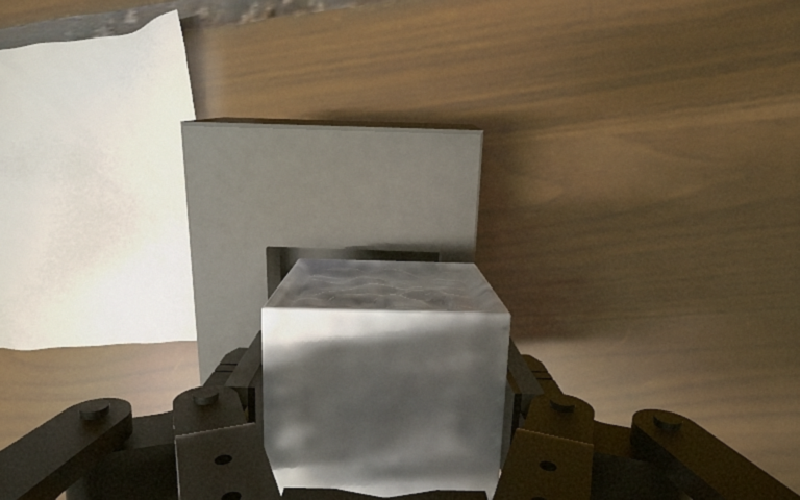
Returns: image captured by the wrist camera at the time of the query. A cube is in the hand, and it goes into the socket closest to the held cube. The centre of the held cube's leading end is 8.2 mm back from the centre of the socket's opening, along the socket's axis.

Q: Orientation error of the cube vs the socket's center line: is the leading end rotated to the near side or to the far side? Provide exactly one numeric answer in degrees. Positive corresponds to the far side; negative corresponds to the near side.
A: 5
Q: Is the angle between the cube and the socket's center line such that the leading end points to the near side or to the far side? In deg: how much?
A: 5° to the far side
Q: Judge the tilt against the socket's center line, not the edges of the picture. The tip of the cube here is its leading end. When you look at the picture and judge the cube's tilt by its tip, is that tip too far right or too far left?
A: The tip is too far left.
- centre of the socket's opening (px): (352, 327)
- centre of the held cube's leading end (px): (384, 341)
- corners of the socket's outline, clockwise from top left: (265, 246), (441, 252), (434, 403), (271, 396)
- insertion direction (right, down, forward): [0.04, -0.27, 0.96]
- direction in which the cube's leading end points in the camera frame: [-0.02, -0.19, 0.98]
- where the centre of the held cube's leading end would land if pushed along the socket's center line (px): (386, 330)
